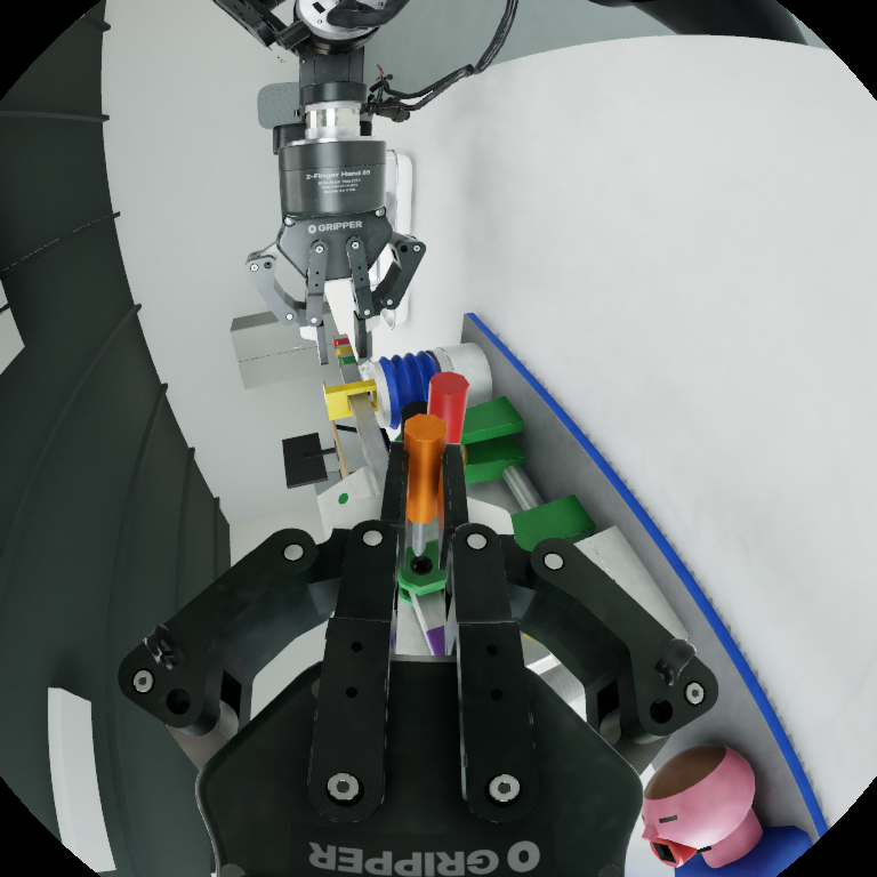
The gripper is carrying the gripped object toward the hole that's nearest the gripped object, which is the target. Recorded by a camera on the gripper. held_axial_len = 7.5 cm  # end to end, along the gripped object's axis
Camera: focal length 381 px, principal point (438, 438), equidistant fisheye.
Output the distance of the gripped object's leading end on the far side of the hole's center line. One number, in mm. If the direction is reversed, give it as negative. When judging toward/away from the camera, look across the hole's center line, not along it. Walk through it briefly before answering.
Leading end at (418, 553), hole at (421, 565)
Gap along the axis ≈ 7.4 mm
Pushed straight in, it lands at (417, 561)
Its miss has a component of 4.0 px away from the camera
Scale that way ≈ 1.88 px/mm
Offset = 4.0 / 1.88 = 2.1 mm
So: 2.1

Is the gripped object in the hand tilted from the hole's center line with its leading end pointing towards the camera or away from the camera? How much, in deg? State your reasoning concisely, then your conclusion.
Leading end at (418, 553)
50 mm back along its center line: (422, 480)
If it were straight, that would be at (423, 486)
The difference has a component of 6.2 px away from the camera
At about 2.23 px/mm, that's 6.2 / 2.23 = 2.8 mm
Its back end leans asin(2.8 / 50) = 3° that way, so its leading end points towards the camera
So: 3° towards
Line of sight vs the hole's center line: 26°
